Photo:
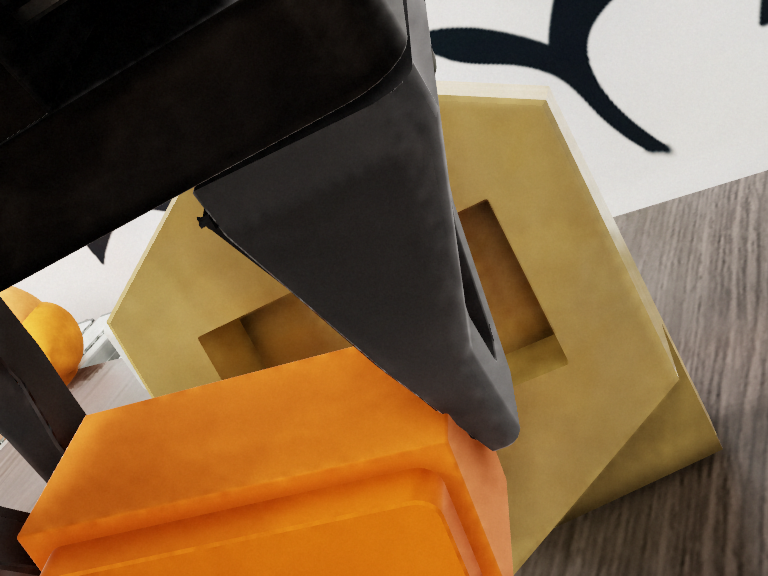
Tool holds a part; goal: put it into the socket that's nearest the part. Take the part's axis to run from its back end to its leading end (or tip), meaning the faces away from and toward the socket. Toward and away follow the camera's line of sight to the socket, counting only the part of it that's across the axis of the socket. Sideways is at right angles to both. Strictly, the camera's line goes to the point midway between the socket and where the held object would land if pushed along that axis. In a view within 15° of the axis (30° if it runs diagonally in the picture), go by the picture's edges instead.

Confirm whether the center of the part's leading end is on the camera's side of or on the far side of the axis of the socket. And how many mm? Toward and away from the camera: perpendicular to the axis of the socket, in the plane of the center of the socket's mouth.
far side, 9.4 mm

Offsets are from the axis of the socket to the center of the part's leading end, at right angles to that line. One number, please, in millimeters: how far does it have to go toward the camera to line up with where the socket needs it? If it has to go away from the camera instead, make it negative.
+9.4 mm

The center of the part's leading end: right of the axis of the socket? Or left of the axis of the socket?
left

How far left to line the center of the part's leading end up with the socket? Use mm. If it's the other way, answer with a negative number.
-3.6

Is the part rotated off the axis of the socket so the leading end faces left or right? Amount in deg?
left, 12 degrees

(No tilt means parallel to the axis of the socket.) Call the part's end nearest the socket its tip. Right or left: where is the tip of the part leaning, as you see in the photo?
left

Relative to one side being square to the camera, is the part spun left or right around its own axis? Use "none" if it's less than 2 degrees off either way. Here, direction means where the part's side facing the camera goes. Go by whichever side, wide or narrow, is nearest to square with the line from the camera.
left

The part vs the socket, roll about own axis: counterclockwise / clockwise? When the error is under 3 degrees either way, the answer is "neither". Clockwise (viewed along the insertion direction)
clockwise

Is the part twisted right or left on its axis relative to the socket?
right

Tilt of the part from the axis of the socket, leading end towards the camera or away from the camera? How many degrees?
towards, 9 degrees

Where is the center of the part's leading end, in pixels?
(296, 447)

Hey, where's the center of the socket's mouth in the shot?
(376, 350)

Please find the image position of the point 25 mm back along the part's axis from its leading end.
(270, 559)

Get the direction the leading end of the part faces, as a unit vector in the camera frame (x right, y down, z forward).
[0.07, -0.50, 0.86]

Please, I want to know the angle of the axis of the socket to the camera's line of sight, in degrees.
24 degrees

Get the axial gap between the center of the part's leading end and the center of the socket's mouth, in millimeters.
31.2 mm

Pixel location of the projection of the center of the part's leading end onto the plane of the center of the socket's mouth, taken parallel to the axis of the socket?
(339, 377)

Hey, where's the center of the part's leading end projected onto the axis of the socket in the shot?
(339, 415)
